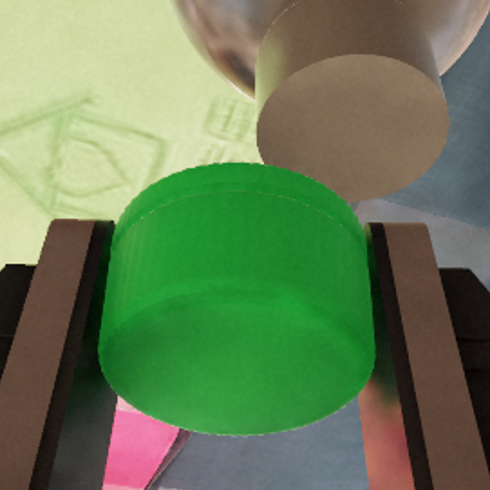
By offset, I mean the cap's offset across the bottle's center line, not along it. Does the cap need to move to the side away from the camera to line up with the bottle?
No
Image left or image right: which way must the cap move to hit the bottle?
Image right
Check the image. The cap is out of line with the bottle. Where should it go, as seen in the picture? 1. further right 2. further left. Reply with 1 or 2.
1
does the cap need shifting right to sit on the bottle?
yes
